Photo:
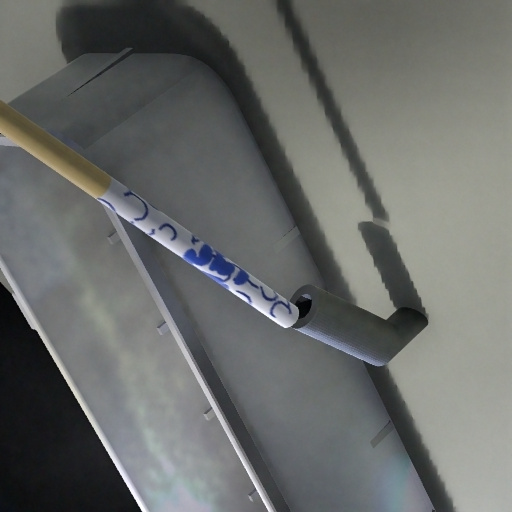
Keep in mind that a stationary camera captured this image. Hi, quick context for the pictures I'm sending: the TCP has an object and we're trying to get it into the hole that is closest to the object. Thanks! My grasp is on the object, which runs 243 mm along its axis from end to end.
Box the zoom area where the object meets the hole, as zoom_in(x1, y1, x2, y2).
zoom_in(240, 240, 380, 380)
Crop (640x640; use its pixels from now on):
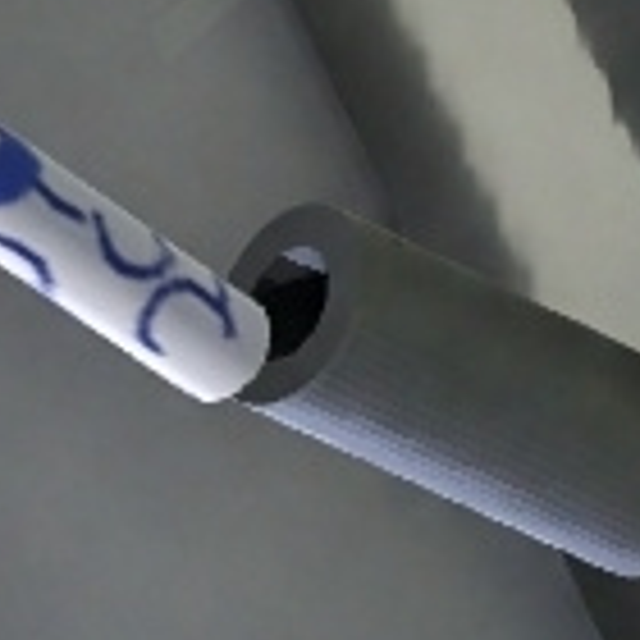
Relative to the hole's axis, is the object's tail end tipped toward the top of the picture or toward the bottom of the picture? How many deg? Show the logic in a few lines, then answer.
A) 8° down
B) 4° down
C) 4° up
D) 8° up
Leading end at [236, 358]
20 mm back along its center line: [19, 207]
If it were straight, that would be at [1, 250]
The difference has a component of 46.2 px toward the top of the picture
At about 16.19 px/mm, that's 46.2 / 16.19 = 2.9 mm
Its tail end leans asin(2.9 / 20) = 8° that way, so its leading end points toward the bottom of the picture
Final answer: D
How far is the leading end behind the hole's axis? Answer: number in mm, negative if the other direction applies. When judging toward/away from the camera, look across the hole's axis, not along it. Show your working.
Leading end at [236, 358], hole at [286, 303]
Gap along the axis ≈ 6.8 mm
Pushed straight in, it lands at [313, 393]
Its miss has a component of 62.1 px toward the viewer
Scale that way ≈ 9.53 px/mm
Offset = 62.1 / 9.53 = 6.5 mm
Final answer: -6.5
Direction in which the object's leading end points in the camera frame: [0.68, 0.48, 0.55]
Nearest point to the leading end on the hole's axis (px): [210, 268]
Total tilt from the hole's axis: 8°
